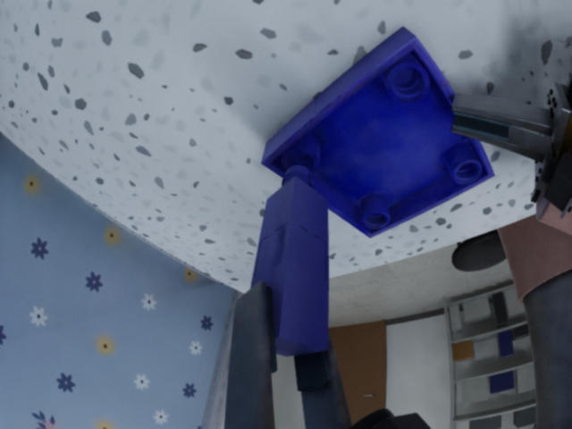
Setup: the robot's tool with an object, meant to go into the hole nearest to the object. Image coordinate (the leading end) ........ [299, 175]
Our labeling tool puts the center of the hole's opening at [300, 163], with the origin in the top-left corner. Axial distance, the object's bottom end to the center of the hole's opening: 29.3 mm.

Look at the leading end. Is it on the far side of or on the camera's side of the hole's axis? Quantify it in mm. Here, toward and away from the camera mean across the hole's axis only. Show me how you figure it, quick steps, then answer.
Leading end at [299, 175], hole at [300, 163]
Gap along the axis ≈ 29.3 mm
Pushed straight in, it lands at [301, 151]
Its miss has a component of 12.0 px towards the camera
Scale that way ≈ 0.89 px/mm
Offset = 12.0 / 0.89 = 13.5 mm
Answer: camera's side, 13.5 mm

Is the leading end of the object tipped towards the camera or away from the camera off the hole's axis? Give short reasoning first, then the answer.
If it were straight, the object would be seen about 44° from end-on
It's seen about 40° from end-on
Its tail end leans 44 - 40 = 4° towards the camera, so its leading end points away from the camera
Answer: away

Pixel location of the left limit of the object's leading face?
[285, 174]

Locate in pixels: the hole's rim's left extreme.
[286, 161]

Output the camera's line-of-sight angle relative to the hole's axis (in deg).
42 degrees

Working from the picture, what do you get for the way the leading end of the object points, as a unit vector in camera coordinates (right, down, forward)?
[0.09, -0.74, 0.66]

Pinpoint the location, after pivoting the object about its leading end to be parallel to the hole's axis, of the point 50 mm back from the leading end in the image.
[293, 230]
